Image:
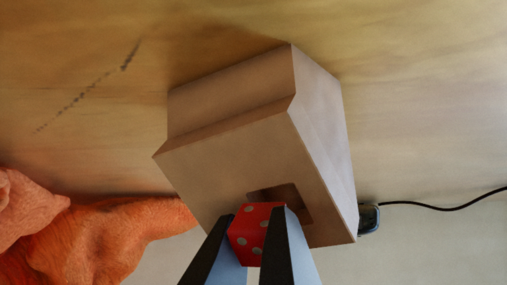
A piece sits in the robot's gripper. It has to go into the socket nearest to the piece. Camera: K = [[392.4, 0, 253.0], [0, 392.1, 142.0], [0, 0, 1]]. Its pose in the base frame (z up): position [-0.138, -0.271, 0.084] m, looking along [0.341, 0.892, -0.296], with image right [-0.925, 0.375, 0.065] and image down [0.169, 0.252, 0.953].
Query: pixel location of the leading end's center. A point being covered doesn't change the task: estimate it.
(268, 219)
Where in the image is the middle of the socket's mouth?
(279, 208)
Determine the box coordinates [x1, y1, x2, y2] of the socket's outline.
[243, 181, 316, 231]
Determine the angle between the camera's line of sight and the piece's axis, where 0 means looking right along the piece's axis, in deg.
43
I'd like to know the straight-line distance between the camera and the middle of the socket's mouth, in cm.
13.1 cm
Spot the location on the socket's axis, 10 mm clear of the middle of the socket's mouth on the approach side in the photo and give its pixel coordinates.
(271, 229)
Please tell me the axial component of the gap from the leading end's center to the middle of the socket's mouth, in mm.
2
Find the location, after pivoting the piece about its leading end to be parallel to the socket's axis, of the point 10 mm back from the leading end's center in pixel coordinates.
(259, 241)
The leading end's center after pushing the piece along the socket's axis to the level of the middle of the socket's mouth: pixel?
(270, 214)
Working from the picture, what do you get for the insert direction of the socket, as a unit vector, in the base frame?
[-0.11, 0.68, -0.72]
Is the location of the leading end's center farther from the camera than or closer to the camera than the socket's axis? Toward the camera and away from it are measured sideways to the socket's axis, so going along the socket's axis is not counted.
farther
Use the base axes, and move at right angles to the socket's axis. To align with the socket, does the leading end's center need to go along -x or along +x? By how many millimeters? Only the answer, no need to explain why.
4 mm -x
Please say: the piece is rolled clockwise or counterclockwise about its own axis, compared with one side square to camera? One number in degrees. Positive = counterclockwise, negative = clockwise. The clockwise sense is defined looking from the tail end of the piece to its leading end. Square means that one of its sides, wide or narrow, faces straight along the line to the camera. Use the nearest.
32
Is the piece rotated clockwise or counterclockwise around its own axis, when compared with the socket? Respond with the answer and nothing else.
clockwise
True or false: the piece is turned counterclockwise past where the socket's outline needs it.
False
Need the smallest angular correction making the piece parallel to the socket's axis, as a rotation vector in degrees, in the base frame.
[-4, 1, 2]
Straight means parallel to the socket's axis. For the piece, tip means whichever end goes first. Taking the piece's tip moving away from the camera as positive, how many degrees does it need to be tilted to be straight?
-5°
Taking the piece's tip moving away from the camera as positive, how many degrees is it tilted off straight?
5°
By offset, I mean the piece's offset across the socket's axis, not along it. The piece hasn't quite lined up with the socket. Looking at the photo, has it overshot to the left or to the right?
It has overshot to the left.
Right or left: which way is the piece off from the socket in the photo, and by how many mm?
Left, 2 mm
